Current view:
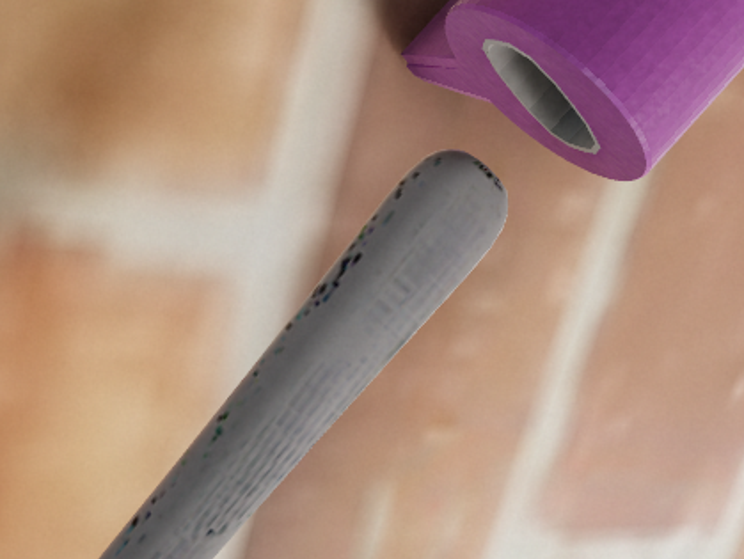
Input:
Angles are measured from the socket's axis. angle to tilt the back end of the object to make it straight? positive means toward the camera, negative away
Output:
+2.2°
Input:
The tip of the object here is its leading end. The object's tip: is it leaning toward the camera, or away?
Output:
toward
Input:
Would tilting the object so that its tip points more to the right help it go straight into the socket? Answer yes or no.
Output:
yes
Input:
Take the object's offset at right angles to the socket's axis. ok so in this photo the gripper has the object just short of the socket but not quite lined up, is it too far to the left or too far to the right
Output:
too far to the right
